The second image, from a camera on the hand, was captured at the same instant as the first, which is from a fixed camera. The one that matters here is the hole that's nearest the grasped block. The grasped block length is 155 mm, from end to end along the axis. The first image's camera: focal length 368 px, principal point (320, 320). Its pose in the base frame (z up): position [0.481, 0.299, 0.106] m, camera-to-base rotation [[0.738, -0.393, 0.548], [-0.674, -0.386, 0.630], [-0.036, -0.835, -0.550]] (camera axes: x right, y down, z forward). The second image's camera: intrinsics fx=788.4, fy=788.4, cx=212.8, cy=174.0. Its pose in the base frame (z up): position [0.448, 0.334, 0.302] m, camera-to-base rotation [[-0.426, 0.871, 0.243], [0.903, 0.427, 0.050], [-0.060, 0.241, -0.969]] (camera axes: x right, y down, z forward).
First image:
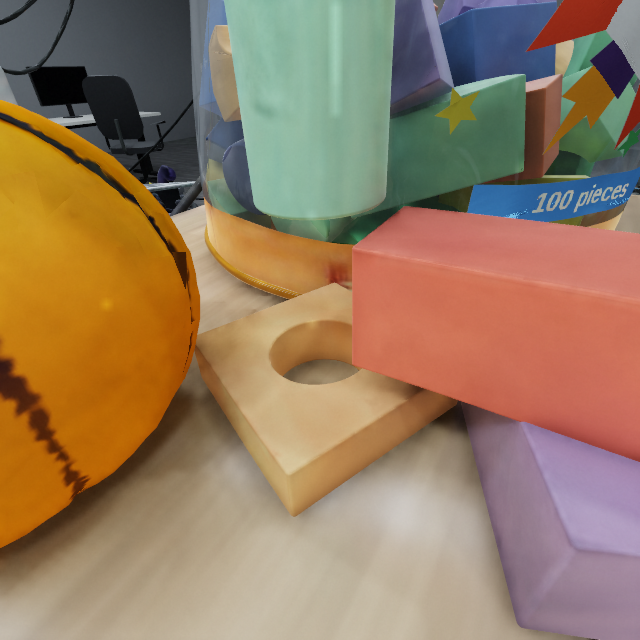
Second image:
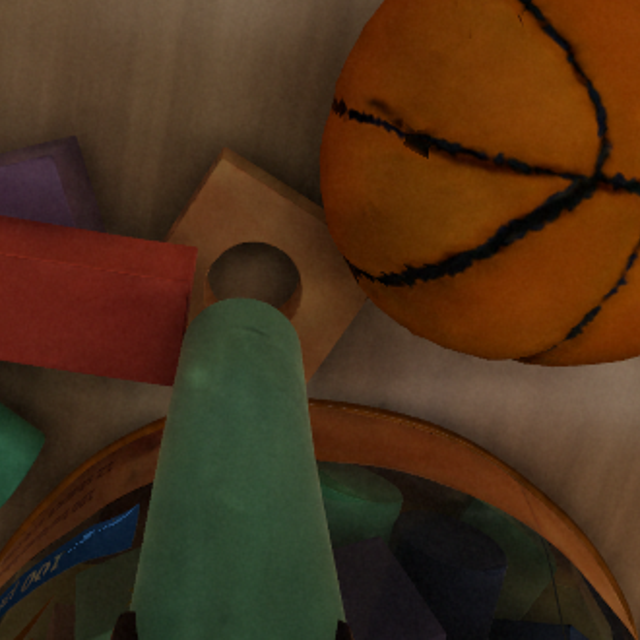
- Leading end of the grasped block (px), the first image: (319, 199)
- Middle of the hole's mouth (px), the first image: (320, 349)
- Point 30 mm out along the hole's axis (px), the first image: (317, 277)
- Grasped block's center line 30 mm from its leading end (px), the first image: (312, 72)
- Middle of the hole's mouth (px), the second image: (251, 290)
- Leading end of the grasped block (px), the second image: (241, 352)
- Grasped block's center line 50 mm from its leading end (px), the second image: (239, 441)
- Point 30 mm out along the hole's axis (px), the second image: (250, 323)
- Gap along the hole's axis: 56.1 mm
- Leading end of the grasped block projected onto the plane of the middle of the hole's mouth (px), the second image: (244, 284)
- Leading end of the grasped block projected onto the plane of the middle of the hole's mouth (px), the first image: (325, 354)

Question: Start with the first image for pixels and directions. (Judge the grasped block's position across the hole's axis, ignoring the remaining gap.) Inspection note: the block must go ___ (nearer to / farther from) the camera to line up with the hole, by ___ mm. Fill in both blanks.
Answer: Farther from, 3.1 mm

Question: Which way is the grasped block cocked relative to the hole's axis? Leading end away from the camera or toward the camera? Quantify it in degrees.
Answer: Away, 1°

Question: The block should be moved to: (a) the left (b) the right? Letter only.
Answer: a

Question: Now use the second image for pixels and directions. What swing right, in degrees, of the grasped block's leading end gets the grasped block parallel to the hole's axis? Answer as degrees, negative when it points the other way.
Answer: 1
